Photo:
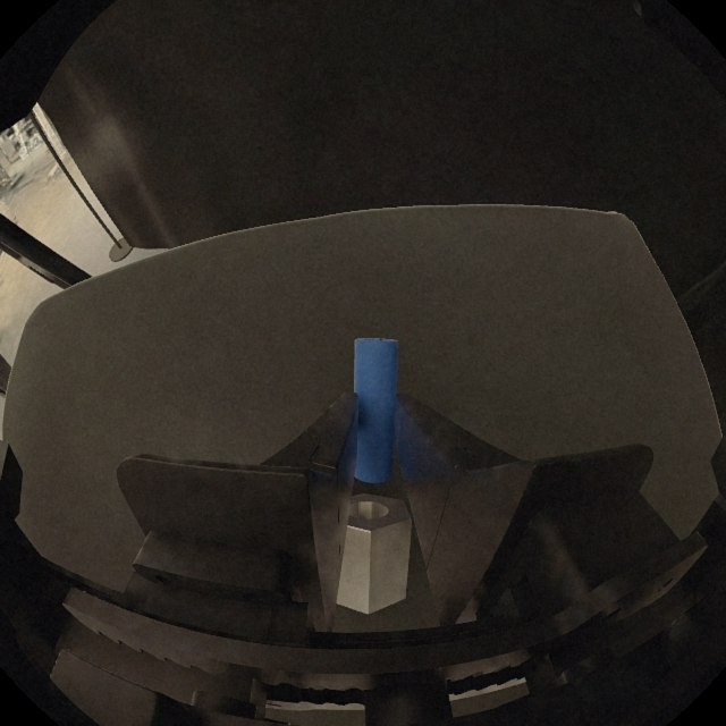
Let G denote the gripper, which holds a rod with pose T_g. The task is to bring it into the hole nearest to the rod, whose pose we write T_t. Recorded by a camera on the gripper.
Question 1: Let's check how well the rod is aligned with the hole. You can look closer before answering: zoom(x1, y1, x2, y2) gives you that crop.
zoom(240, 310, 510, 580)
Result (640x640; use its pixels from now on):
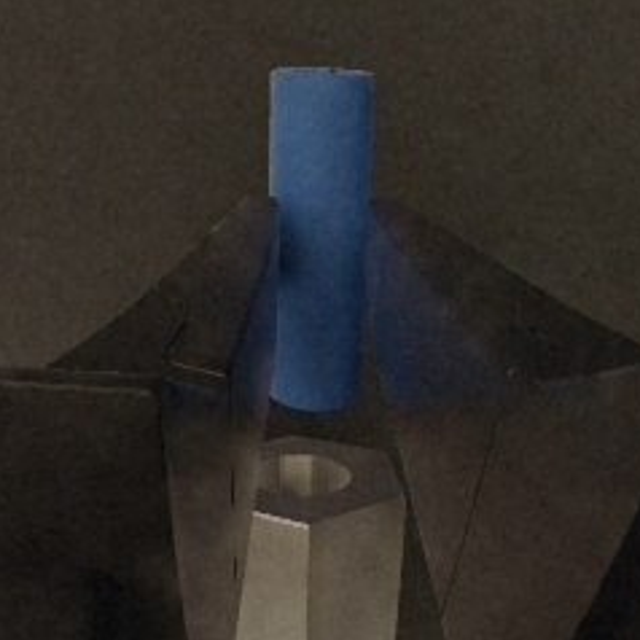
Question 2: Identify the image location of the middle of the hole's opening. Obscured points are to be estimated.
(300, 474)
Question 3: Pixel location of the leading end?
(314, 394)
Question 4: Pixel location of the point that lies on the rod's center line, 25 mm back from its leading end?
(319, 244)
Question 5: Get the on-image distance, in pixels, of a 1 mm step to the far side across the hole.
2.5
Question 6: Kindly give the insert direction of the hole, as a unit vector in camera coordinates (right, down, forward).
[-0.02, 1.00, -0.02]
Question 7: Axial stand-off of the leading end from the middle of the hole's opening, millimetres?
14.8 mm
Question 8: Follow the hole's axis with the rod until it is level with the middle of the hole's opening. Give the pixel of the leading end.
(312, 478)
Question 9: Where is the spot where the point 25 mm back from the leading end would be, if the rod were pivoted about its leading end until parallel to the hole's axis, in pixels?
(317, 238)
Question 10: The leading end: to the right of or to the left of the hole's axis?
right
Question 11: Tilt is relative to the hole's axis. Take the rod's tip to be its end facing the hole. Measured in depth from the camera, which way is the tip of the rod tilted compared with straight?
Away from the camera
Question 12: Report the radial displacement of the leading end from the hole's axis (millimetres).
2.5
